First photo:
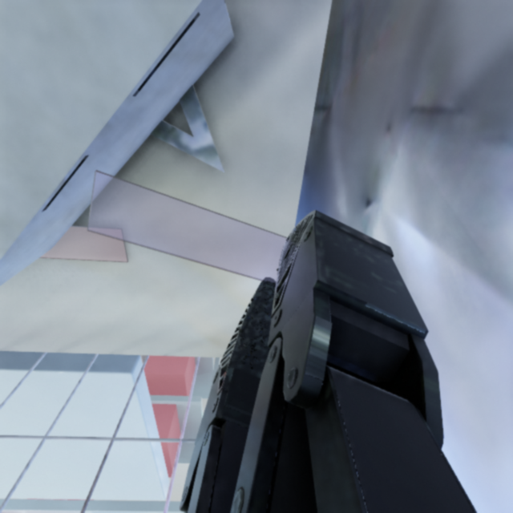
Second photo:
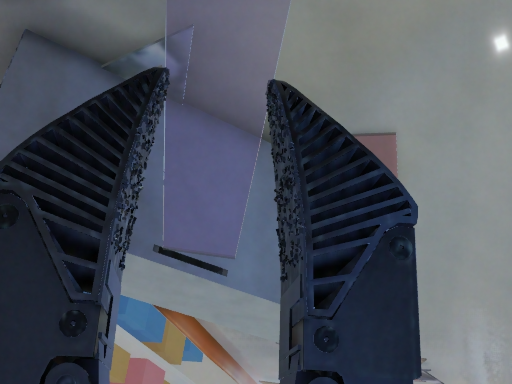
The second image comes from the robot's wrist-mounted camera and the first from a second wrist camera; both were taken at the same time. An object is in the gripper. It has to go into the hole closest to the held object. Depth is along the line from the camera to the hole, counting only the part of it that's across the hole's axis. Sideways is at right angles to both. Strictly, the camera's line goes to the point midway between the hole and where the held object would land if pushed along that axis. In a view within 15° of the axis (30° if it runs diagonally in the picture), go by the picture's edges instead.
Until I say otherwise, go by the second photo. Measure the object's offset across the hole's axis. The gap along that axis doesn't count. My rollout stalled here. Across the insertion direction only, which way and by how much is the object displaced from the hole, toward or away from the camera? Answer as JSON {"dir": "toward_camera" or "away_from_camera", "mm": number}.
{"dir": "toward_camera", "mm": 2.0}
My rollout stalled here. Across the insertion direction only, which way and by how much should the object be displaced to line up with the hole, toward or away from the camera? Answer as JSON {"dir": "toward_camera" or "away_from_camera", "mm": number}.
{"dir": "away_from_camera", "mm": 2.0}
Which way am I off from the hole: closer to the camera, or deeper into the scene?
Closer to the camera.
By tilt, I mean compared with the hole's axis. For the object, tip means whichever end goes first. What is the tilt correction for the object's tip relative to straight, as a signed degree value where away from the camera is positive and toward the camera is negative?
-13°
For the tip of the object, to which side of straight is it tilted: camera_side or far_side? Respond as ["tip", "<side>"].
["tip", "far_side"]
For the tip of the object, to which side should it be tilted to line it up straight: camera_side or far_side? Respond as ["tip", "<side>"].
["tip", "camera_side"]
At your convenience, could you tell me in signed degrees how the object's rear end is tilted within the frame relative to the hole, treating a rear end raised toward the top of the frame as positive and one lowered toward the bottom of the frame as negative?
+22°
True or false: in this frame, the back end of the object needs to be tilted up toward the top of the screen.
False
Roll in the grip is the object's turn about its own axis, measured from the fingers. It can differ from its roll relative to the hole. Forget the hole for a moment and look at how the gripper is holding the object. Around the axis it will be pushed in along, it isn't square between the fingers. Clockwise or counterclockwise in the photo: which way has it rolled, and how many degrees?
clockwise, 4 degrees
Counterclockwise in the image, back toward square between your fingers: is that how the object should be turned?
Yes
